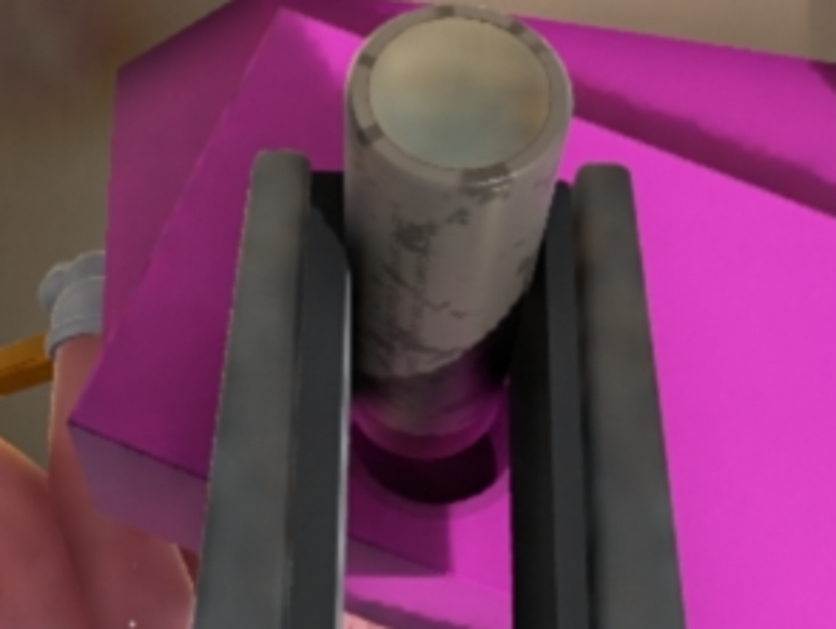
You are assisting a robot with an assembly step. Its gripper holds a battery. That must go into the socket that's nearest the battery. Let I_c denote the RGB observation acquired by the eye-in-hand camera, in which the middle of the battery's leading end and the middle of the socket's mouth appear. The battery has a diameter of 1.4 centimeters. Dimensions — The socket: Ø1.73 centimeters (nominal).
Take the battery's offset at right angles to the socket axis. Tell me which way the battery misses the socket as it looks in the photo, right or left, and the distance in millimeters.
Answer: Left, 2.0 millimeters

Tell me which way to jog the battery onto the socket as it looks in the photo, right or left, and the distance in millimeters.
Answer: Right, 2.0 millimeters

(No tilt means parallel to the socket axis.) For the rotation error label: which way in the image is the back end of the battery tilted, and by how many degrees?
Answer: Left, 4.2°

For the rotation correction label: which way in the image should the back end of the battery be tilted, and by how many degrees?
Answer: Right, 4.2°

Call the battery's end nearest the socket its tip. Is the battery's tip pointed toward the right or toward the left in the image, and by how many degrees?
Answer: Toward the right, 4.2°

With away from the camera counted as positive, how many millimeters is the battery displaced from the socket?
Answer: -2.1 mm

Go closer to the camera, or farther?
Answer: Farther.

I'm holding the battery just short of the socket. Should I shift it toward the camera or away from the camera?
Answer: I should shift it away from the camera.
